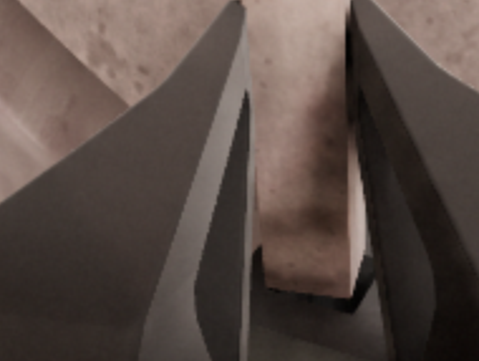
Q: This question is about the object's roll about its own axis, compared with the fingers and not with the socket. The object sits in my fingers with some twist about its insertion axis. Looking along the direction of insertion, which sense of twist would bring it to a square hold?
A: Counterclockwise

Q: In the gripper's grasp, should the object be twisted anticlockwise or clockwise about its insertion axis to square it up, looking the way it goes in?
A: Anticlockwise

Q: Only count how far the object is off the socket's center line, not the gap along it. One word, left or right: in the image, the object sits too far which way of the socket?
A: left

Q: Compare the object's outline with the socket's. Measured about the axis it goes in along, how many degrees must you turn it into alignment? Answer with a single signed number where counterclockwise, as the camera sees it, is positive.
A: -12.3 degrees

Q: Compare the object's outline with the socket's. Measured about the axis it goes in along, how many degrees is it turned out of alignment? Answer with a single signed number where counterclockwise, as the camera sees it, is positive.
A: +12.3 degrees
